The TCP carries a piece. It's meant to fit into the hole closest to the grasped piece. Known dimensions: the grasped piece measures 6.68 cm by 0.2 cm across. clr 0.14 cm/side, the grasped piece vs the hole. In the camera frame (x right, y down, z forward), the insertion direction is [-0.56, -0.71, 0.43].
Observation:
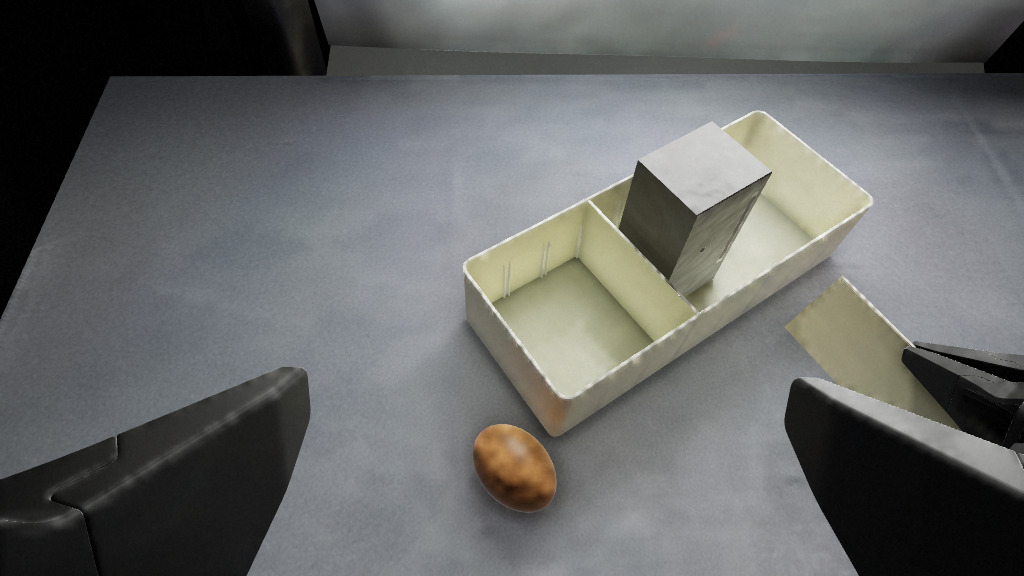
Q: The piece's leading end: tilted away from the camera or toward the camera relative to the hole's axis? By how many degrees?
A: toward, 4 degrees
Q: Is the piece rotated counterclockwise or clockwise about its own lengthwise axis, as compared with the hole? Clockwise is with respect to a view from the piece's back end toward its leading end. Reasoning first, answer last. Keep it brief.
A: Across its leading end, its midline runs from [784, 325] to [841, 275]
Matched to the hole, that would run from [787, 324] to [839, 277]
So it's rolled about 5° clockwise
Final answer: clockwise
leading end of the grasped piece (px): [811, 302]
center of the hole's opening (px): [735, 229]
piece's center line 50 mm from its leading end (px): [869, 362]
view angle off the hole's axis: 74 degrees
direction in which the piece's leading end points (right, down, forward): [-0.56, -0.75, 0.35]
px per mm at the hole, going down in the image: 1.5
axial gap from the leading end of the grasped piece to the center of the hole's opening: 68.4 mm
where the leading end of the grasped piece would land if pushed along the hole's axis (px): [736, 233]
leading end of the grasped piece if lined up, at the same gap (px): [811, 299]
